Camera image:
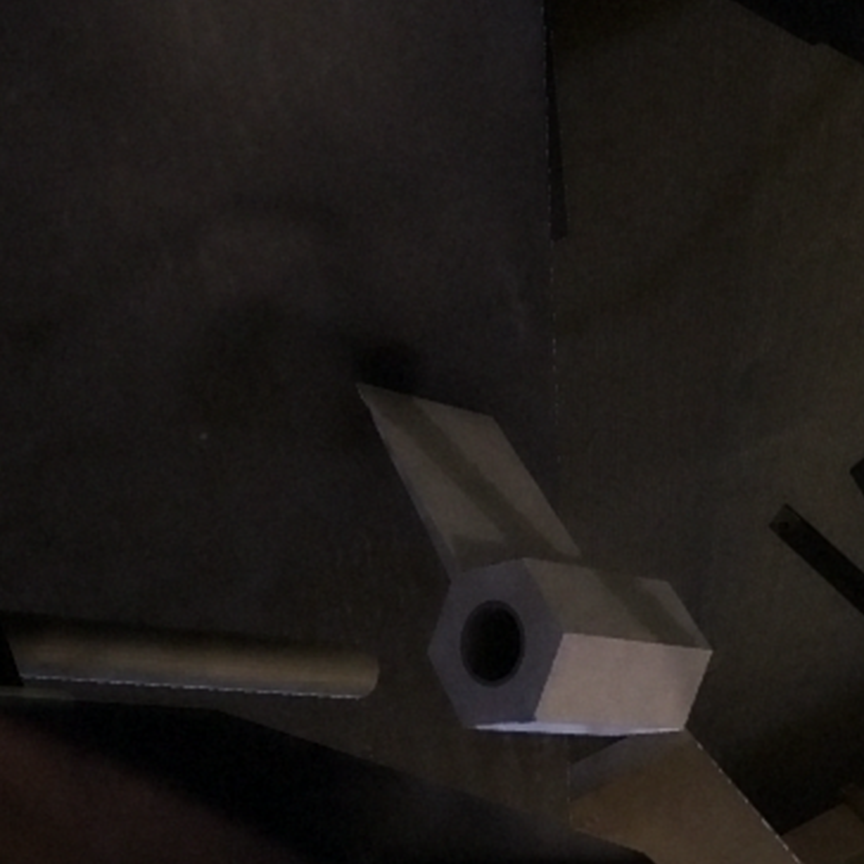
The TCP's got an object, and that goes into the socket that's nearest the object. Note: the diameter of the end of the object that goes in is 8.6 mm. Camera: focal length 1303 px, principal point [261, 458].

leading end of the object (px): [363, 671]
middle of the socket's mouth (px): [492, 643]
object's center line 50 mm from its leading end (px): [94, 649]
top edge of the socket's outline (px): [494, 606]
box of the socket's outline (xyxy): [464, 606, 520, 681]
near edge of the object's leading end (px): [381, 673]
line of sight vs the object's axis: 48 degrees
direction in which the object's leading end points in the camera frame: [0.79, 0.16, 0.60]
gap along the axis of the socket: 31.2 mm
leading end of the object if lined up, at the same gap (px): [361, 629]
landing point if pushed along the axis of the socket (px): [494, 682]
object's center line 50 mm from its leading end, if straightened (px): [95, 649]
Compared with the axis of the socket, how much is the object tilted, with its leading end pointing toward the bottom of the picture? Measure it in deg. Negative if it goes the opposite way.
0
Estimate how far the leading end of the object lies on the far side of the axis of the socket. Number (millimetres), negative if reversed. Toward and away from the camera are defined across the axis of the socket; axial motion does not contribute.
-1.2
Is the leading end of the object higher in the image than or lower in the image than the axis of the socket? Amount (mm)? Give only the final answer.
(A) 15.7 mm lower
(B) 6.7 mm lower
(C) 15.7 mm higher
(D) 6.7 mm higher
B
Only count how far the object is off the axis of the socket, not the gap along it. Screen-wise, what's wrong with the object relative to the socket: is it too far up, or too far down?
It's too far down on the screen.
